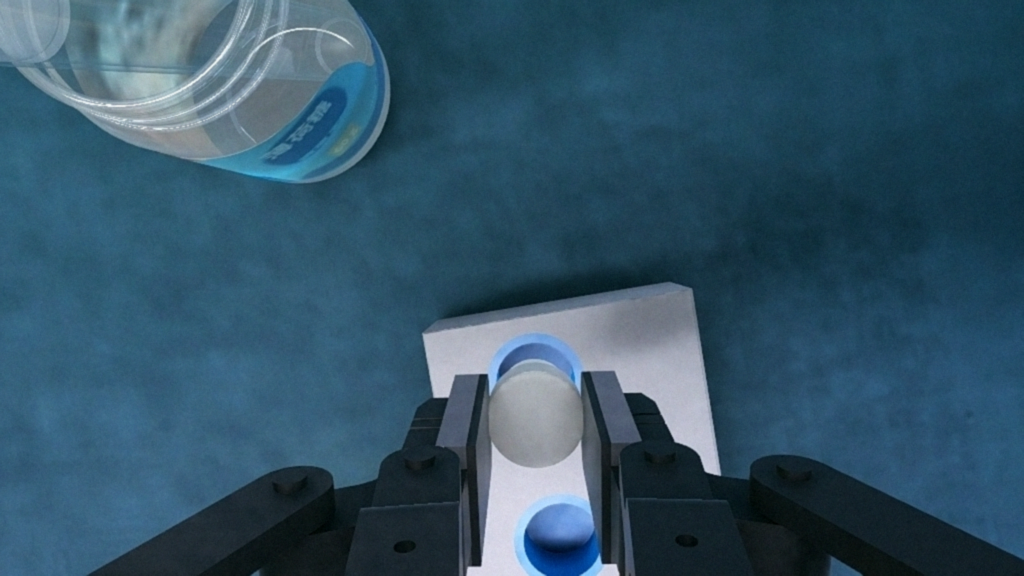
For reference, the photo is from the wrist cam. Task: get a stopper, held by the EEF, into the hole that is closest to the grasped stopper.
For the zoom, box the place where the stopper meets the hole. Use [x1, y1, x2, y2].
[480, 280, 670, 470]
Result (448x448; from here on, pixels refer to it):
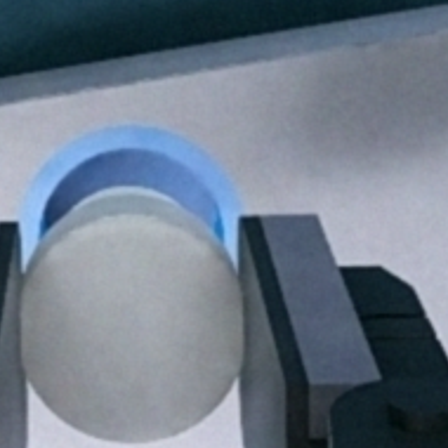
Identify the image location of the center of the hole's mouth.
x=131, y=240
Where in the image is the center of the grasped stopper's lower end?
x=128, y=263
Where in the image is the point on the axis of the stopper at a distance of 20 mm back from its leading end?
x=130, y=305
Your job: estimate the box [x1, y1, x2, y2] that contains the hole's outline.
[38, 148, 224, 331]
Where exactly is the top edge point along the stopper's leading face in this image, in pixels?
x=128, y=184
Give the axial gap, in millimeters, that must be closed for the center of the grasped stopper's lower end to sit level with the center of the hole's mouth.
Unclear from nearly end-on: about 15 to 37 mm. A look from the side would settle it.
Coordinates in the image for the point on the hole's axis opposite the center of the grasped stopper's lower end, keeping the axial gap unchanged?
x=133, y=294
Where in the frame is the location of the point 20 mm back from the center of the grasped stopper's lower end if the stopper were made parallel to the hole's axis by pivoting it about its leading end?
x=129, y=306
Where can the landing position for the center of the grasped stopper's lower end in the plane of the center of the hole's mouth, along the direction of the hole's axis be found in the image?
x=126, y=213
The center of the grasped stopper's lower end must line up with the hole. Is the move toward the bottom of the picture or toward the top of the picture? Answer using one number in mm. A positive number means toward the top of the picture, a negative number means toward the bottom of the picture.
-3.3
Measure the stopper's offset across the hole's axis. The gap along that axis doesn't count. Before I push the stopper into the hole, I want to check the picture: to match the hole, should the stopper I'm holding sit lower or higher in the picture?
lower
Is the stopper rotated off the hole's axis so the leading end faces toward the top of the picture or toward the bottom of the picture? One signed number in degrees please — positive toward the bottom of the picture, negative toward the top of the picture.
0
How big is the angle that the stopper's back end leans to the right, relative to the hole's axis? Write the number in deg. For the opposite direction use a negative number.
0
